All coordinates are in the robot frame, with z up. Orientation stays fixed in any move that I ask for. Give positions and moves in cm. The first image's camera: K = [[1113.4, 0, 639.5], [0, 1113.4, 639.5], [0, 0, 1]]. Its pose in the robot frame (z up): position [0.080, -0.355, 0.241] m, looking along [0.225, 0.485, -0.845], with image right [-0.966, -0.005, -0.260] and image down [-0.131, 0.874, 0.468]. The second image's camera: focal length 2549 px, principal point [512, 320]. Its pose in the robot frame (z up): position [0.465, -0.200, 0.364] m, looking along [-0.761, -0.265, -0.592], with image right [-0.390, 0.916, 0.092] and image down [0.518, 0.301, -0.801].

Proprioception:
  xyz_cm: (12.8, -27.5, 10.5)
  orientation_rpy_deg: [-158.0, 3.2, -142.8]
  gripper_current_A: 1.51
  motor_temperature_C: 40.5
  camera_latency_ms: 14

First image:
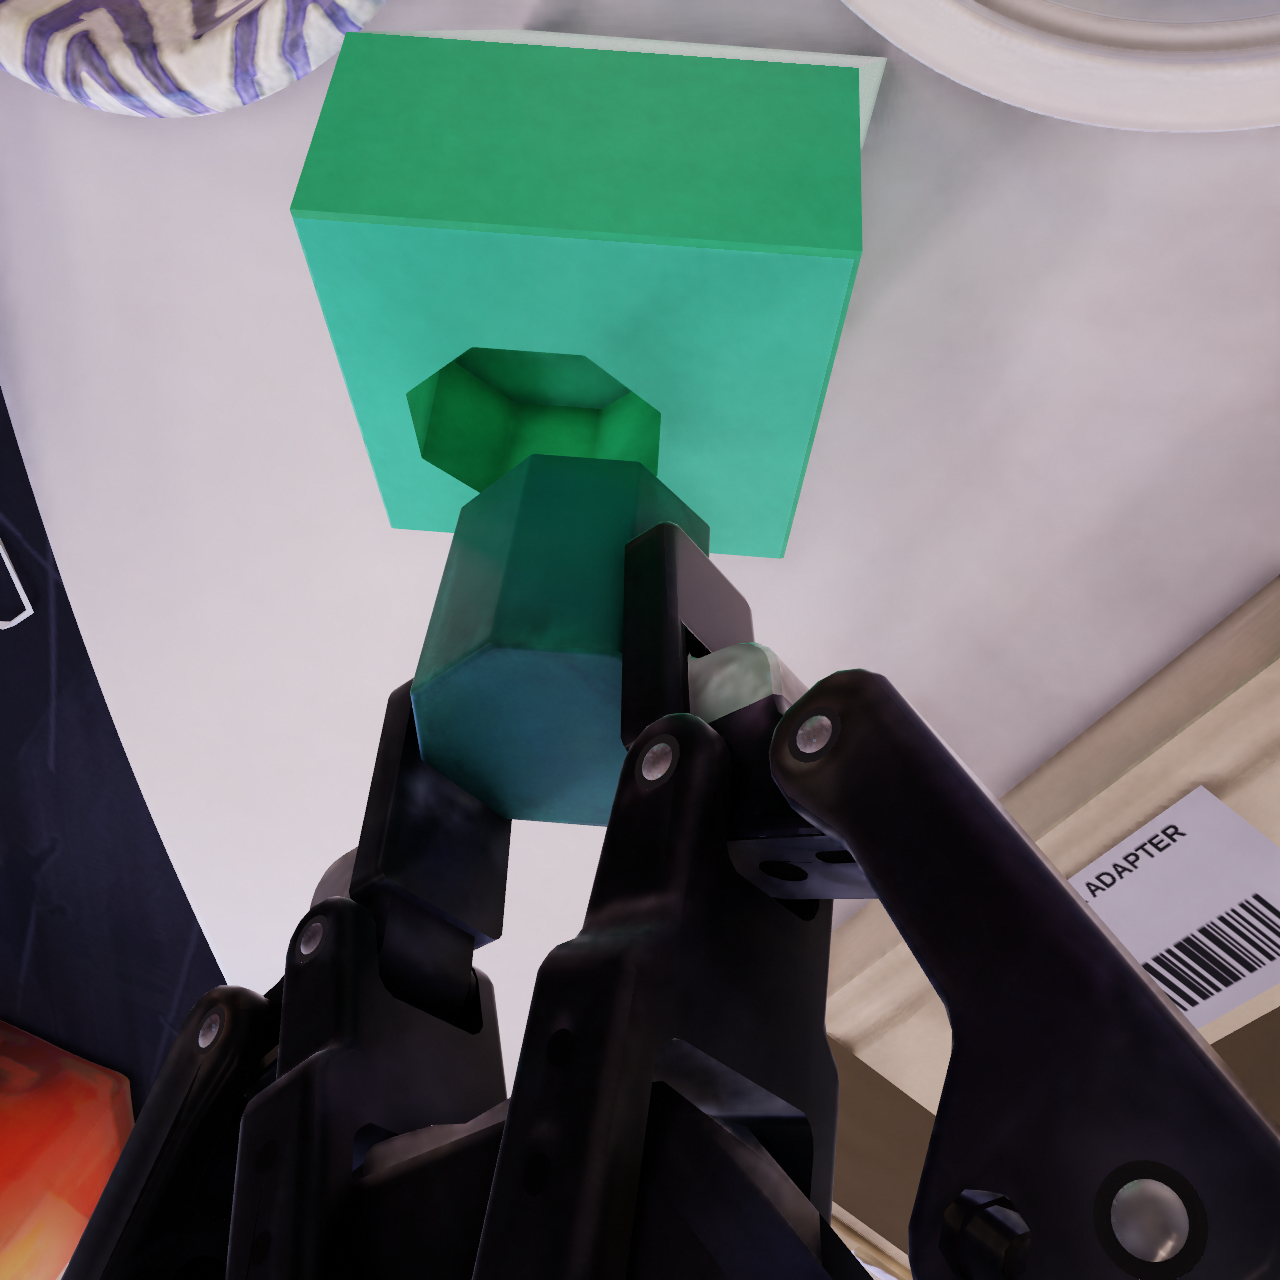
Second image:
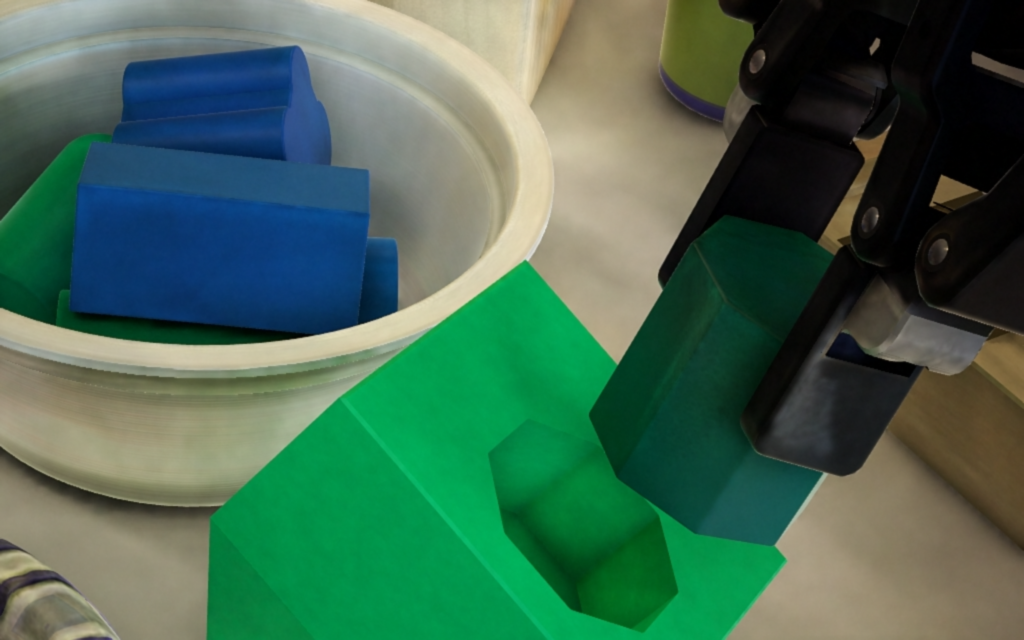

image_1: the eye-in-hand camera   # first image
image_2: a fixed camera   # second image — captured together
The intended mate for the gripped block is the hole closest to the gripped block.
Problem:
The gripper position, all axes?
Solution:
(12.8, -27.5, 10.5)

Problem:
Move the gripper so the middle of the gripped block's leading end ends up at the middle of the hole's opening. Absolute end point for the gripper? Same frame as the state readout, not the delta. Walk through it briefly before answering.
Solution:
Now at (12.8, -27.5, 10.5)
Move by (1.2, -1.5, -1.1)
x: 12.8 + 1.2 = 14.0
y: -27.5 - 1.5 = -29.0
z: 10.5 - 1.1 = 9.4
Final answer: (14.0, -29.0, 9.4)
